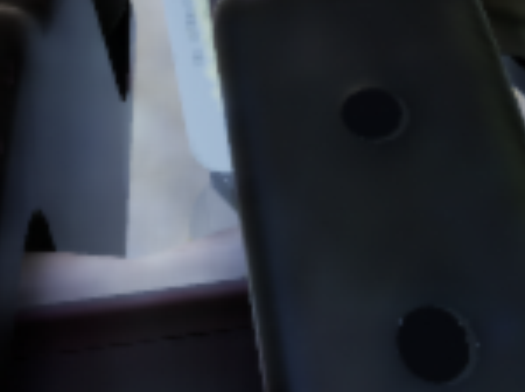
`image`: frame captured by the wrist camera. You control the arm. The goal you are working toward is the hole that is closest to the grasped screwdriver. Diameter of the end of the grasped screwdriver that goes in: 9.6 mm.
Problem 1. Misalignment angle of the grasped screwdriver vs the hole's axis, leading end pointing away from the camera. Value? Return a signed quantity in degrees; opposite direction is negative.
-10
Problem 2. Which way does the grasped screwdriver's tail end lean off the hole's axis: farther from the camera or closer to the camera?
farther
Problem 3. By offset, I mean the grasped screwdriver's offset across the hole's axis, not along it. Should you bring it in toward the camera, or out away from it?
Out away from it
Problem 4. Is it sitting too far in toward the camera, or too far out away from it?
Too far in toward the camera
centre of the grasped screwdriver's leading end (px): (241, 212)
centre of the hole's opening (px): (243, 221)
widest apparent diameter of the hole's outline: 111 px
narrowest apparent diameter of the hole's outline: 107 px
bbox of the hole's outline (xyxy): [189, 168, 298, 278]
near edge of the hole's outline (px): (253, 277)
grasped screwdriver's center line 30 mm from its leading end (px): (211, 30)
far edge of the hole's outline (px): (234, 169)
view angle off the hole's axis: 27°
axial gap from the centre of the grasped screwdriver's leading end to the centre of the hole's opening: 4 mm
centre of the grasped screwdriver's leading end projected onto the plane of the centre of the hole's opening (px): (244, 229)
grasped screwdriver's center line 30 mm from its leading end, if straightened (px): (217, 70)
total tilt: 10°
